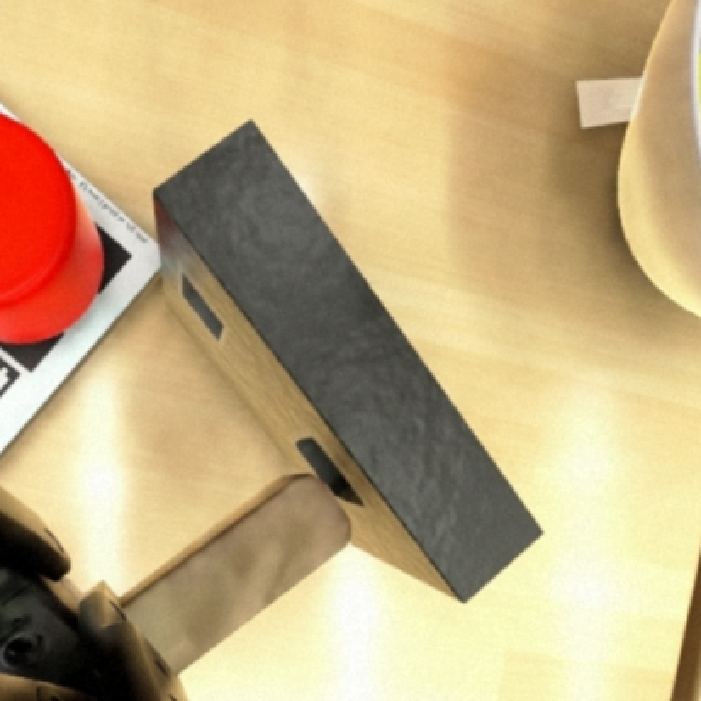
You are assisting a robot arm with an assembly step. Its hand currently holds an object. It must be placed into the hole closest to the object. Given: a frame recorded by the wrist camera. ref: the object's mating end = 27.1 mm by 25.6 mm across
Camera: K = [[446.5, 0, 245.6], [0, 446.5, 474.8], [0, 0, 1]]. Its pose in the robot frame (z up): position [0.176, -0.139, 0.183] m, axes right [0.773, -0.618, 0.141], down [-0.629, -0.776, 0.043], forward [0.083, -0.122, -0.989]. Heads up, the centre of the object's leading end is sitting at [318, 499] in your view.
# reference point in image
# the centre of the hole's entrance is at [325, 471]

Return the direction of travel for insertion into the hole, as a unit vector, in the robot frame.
[1.00, 0.00, 0.00]
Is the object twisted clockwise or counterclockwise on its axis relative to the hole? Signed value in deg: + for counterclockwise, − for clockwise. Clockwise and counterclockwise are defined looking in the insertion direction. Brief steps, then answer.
Across its leading end, its midline runs from [302, 474] to [334, 523]
Matched to the hole, that would run from [301, 474] to [335, 523]
So it's rolled about 2° clockwise
Answer: -2
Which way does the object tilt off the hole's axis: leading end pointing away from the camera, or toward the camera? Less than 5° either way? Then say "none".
Away
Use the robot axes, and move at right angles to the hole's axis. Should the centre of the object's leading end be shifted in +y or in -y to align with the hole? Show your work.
Move down in the image ≈ -5.4 mm, along [0.00, -0.97, 0.25]
Move away from the camera ≈ 5.7 mm, along [0.00, -0.25, -0.97]
y: -5.4 × -0.97 + 5.7 × -0.25 = 3.8 mm
Answer: +y
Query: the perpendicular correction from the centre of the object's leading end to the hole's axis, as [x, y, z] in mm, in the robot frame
[0.0, 3.8, -6.9]
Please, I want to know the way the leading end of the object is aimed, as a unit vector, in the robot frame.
[0.97, -0.07, -0.22]
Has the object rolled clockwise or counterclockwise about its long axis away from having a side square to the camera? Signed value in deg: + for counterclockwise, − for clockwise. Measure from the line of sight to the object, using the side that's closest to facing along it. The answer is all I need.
-18
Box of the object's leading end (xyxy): [289, 474, 353, 523]
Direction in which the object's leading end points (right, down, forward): [0.76, -0.57, 0.31]
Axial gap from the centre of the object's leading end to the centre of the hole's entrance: 8.8 mm
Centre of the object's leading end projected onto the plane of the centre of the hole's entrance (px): [340, 481]
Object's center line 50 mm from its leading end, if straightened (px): [193, 603]
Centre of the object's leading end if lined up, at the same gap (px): [305, 488]
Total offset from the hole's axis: 7.9 mm
